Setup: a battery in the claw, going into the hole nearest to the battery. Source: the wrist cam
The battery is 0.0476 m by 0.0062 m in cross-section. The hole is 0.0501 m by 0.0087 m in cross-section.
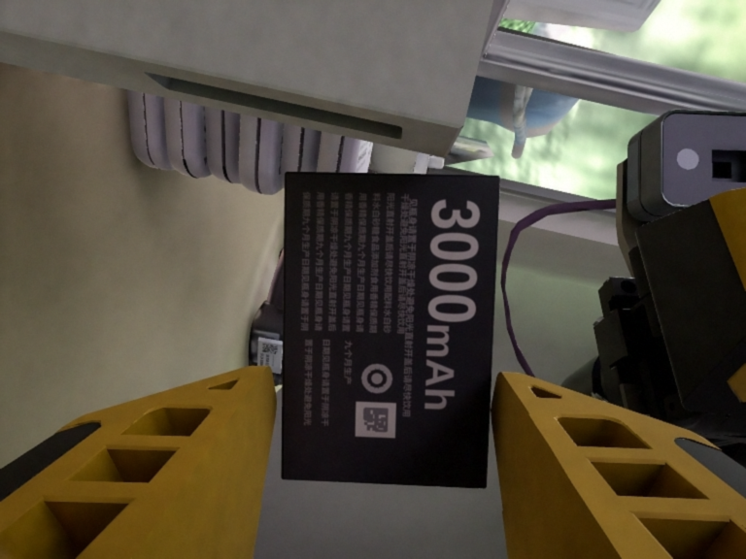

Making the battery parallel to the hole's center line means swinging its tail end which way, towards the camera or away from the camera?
away
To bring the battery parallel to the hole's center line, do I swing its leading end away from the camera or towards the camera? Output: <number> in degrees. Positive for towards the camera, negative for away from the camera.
2
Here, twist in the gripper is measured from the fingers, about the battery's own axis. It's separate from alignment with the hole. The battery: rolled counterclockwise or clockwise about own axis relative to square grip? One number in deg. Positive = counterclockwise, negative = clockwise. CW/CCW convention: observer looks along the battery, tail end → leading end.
0
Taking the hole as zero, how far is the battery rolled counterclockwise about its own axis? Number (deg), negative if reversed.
-1
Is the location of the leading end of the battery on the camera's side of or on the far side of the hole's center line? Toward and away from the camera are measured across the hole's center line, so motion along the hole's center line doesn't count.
far side
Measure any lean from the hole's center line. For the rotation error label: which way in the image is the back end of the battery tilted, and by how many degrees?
Right, 11°
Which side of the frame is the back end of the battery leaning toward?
Right
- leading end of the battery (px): (391, 174)
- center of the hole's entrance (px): (277, 106)
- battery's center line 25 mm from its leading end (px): (388, 284)
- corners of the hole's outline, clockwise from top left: (141, 71), (402, 126), (401, 139), (167, 89)
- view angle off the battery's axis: 79°
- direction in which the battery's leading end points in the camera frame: [0.03, -1.00, -0.06]
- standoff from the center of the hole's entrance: 6 mm
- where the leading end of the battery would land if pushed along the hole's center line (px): (397, 149)
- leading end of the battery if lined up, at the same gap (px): (271, 136)
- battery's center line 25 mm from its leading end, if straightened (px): (367, 282)
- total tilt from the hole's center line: 11°
